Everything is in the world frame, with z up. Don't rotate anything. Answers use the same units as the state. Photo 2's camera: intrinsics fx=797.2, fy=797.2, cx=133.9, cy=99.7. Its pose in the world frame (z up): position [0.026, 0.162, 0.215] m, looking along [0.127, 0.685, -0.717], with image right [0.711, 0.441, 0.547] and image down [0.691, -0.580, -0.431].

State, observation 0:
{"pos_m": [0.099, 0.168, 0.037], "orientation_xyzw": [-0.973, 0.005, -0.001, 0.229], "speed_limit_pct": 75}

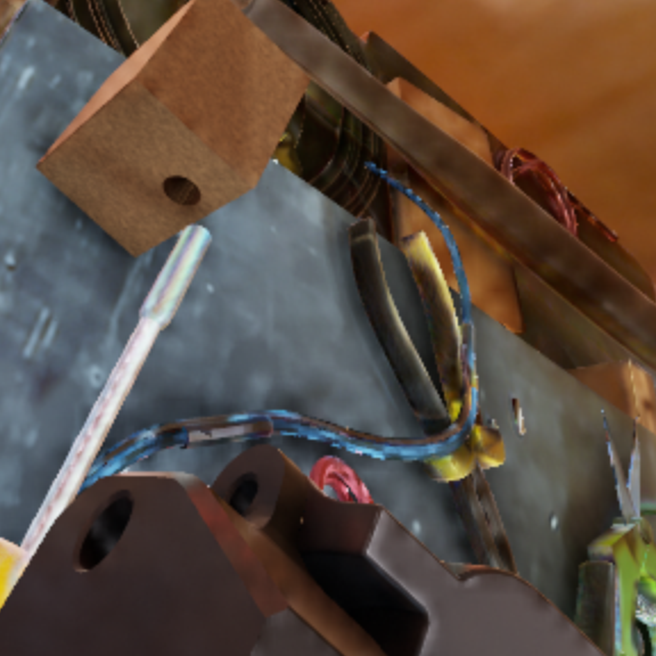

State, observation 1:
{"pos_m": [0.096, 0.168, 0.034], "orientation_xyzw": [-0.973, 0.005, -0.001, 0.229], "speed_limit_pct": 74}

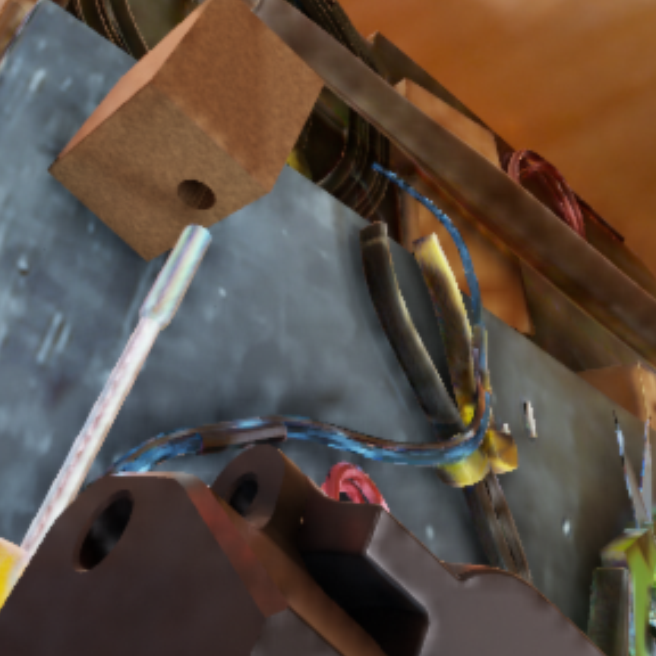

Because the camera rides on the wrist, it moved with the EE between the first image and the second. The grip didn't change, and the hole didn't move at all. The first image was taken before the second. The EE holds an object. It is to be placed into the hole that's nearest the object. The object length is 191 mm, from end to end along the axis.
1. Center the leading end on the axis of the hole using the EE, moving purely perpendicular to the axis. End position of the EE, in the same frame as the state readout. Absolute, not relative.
[0.088, 0.168, 0.038]
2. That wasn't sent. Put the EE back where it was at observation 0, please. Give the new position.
[0.099, 0.168, 0.037]
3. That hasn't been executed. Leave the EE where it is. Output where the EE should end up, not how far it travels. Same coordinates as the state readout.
[0.096, 0.168, 0.034]
